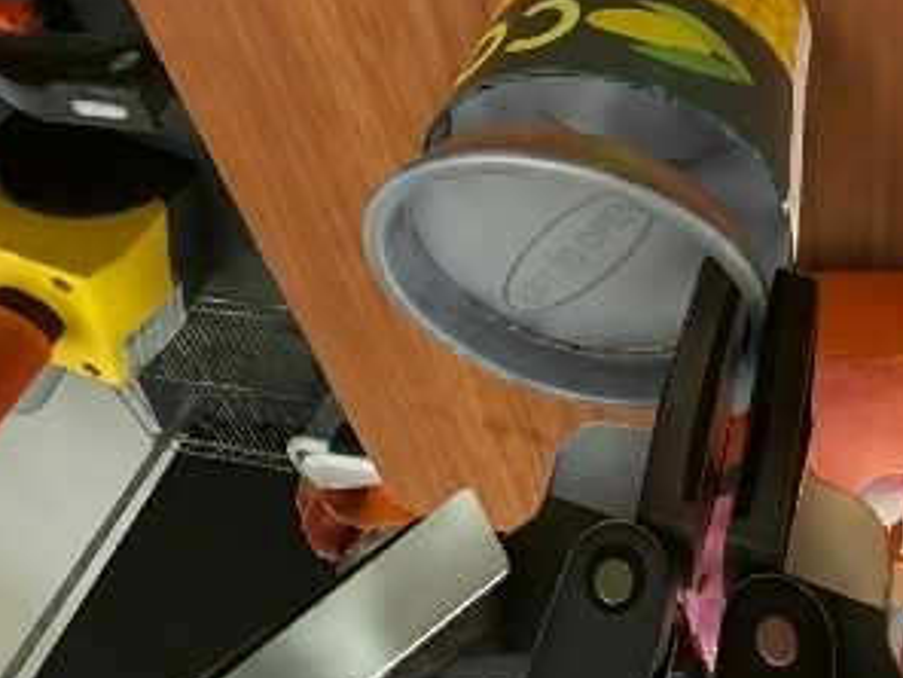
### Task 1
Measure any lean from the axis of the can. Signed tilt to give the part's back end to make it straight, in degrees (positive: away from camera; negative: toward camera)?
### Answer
-6°
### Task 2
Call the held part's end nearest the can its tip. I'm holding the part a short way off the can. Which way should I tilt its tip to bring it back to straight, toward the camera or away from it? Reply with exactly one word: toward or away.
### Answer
away
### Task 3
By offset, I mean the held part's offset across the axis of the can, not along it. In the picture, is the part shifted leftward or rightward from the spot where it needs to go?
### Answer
It's shifted leftward.
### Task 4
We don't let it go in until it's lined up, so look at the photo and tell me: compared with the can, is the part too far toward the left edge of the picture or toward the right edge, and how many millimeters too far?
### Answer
Toward the left edge, 2.5 mm
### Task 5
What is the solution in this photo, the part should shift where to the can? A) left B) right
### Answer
B
